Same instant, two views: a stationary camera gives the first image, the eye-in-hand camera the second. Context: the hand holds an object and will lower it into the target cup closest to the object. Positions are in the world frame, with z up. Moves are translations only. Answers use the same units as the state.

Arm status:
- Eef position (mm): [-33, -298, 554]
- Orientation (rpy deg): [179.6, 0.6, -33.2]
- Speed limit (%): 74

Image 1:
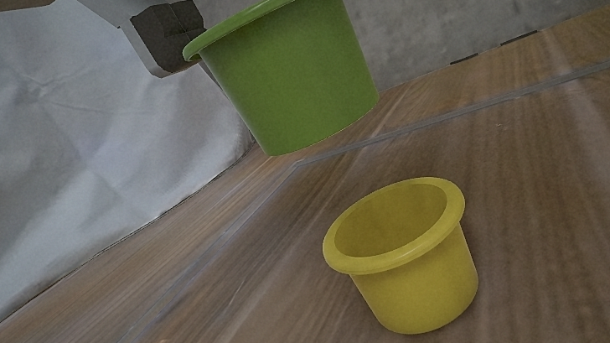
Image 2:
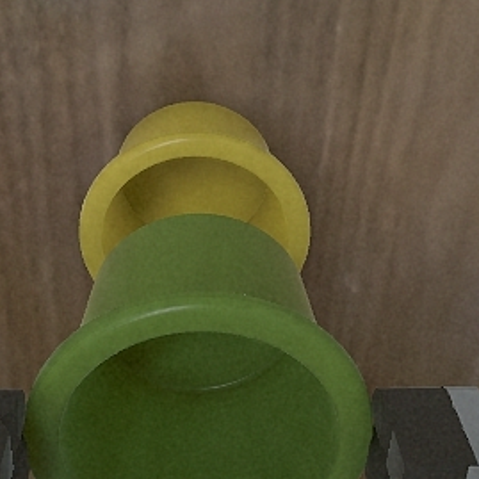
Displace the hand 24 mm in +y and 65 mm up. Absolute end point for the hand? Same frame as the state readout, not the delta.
[-33, -274, 619]
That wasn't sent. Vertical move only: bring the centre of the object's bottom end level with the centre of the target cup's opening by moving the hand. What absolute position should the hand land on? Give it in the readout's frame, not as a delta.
[-33, -298, 510]
